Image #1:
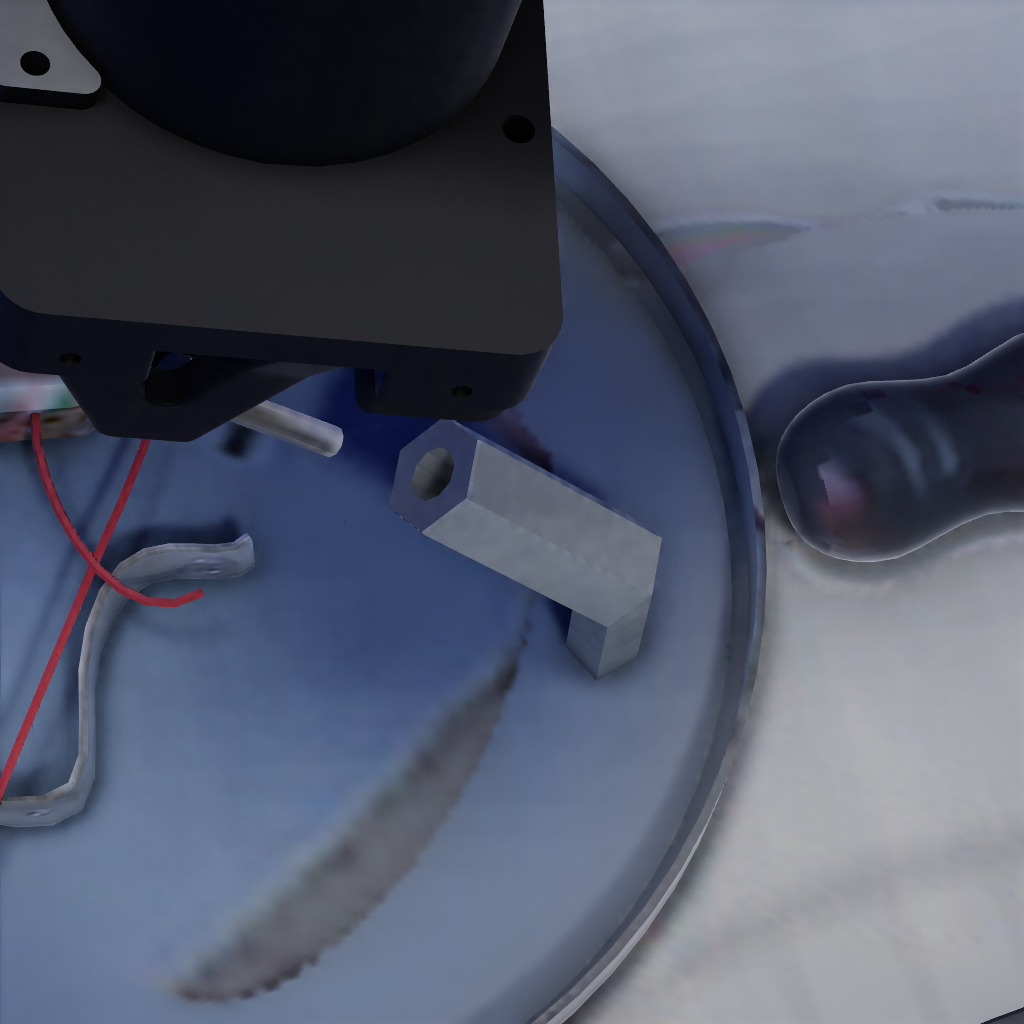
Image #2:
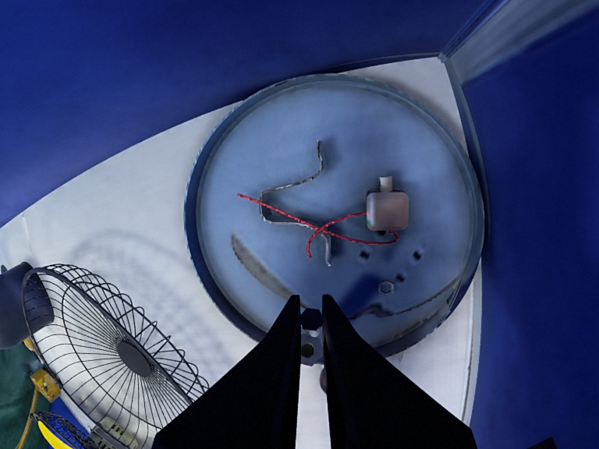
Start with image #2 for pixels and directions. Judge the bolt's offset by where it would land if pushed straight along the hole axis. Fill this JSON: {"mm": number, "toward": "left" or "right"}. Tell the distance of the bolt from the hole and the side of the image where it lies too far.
{"mm": 4, "toward": "right"}
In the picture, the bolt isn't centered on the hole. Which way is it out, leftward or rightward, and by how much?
Rightward, 4 mm
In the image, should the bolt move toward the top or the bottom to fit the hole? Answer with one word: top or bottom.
bottom
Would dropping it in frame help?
Yes
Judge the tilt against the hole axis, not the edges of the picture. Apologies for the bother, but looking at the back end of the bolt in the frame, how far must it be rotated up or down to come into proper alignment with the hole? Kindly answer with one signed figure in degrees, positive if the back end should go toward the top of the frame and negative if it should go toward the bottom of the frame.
-5°
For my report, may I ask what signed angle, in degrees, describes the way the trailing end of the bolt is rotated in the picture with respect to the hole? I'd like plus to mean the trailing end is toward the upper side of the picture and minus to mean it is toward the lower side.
+5°
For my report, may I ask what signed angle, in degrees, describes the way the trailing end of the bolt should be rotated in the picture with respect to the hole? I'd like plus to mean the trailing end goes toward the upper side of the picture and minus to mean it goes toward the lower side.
-5°
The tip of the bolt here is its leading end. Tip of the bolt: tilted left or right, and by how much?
Right by 4°
